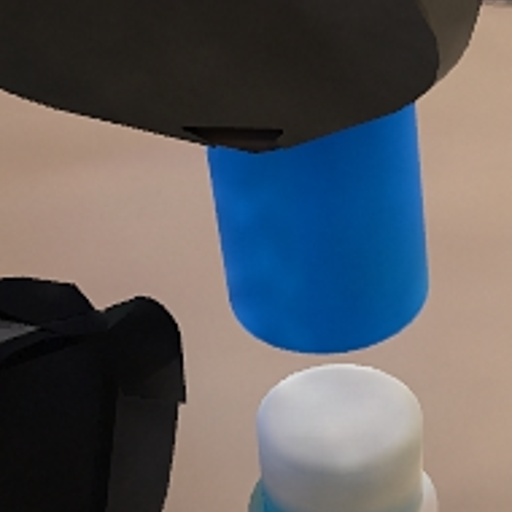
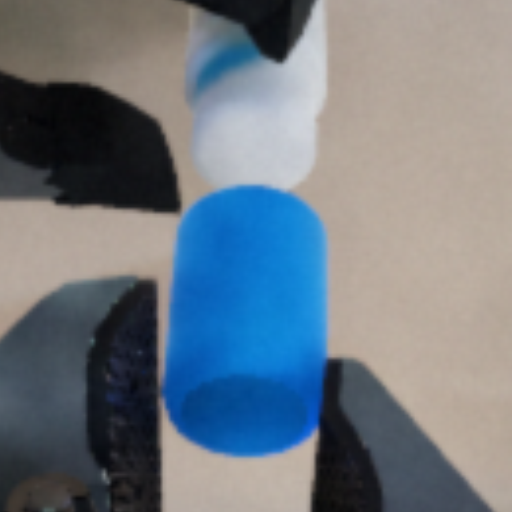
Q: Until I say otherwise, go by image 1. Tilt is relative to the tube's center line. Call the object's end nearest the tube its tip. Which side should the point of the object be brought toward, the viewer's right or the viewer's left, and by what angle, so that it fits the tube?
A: The viewer's left, 3°
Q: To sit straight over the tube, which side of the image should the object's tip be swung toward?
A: Left
